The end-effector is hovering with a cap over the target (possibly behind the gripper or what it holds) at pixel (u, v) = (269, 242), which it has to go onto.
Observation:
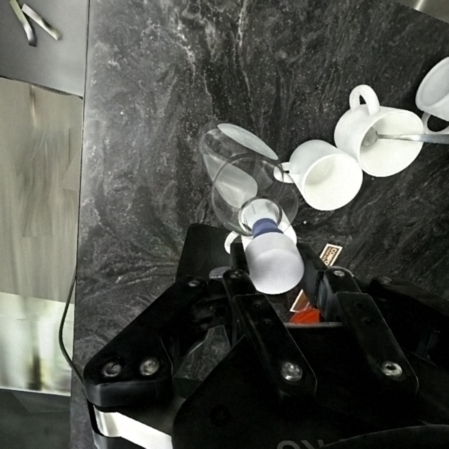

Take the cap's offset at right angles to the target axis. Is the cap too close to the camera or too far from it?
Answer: Too far
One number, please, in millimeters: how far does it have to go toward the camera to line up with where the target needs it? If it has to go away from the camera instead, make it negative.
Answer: +3 mm
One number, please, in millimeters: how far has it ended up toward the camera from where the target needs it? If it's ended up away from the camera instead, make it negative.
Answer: -3 mm
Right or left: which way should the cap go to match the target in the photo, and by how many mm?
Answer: Right, 2 mm
